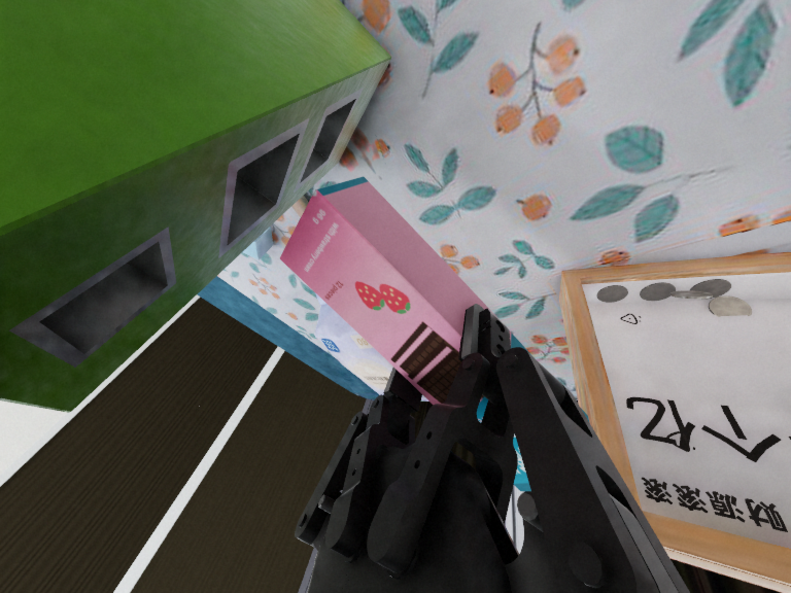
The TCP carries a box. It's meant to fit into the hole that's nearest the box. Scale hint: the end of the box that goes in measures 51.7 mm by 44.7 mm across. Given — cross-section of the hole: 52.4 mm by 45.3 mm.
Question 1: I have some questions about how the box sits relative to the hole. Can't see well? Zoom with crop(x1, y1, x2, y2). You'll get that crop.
crop(190, 10, 560, 380)
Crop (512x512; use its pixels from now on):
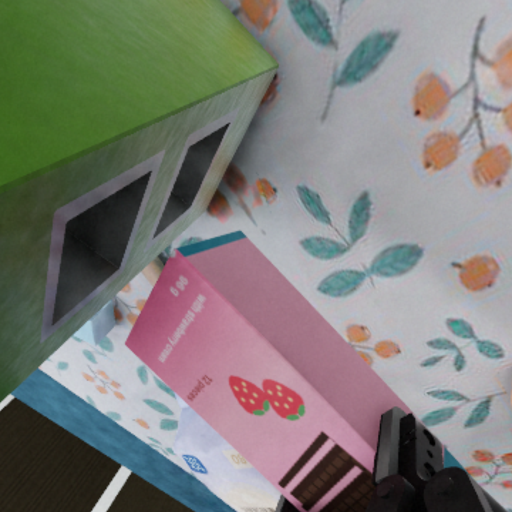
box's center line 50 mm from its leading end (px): [267, 372]
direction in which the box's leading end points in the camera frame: [-0.70, -0.70, -0.11]
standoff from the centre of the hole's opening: 28.5 mm
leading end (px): [181, 285]

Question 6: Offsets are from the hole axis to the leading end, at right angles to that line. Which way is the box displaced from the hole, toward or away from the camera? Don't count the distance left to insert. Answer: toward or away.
away

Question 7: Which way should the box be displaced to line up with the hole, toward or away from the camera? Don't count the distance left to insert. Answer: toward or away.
toward

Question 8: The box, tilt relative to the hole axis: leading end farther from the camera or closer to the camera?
farther

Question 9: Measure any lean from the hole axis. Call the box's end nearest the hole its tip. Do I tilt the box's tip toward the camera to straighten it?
Yes.

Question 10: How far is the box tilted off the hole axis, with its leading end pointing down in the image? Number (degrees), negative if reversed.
-8.9

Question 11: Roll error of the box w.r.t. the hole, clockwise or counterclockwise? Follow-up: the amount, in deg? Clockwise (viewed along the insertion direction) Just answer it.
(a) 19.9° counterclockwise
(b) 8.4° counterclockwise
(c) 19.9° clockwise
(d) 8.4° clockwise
d
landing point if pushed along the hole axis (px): [116, 237]

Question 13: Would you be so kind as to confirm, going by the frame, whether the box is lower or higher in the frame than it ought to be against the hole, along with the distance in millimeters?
Higher, 8.1 mm

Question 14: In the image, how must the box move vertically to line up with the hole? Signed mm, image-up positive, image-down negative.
-8.1 mm
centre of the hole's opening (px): [99, 251]
